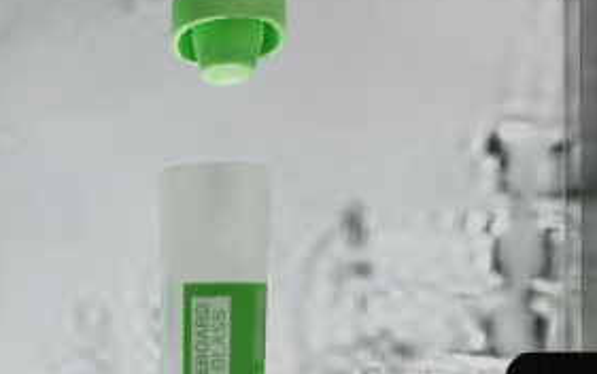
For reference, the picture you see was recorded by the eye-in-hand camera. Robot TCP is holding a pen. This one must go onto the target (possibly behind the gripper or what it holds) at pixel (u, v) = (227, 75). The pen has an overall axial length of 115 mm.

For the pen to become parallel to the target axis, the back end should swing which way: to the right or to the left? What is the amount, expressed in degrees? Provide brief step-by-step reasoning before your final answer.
Leading end at [215, 170]
20 mm back along its center line: [213, 295]
If it were straight, that would be at [213, 292]
The difference has a component of 0.7 px to the left
At about 6.25 px/mm, that's 0.7 / 6.25 = 0.1 mm
Its back end leans asin(0.1 / 20) = 0° that way
So: 0 degrees
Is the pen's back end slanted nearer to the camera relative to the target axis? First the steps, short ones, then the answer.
If it were straight, the pen would be seen about 71° from end-on
It's seen about 81° from end-on
Its back end leans 81 - 71 = 10° further from the camera, so its leading end points nearer to the camera
So: No
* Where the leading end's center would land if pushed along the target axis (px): [216, 75]
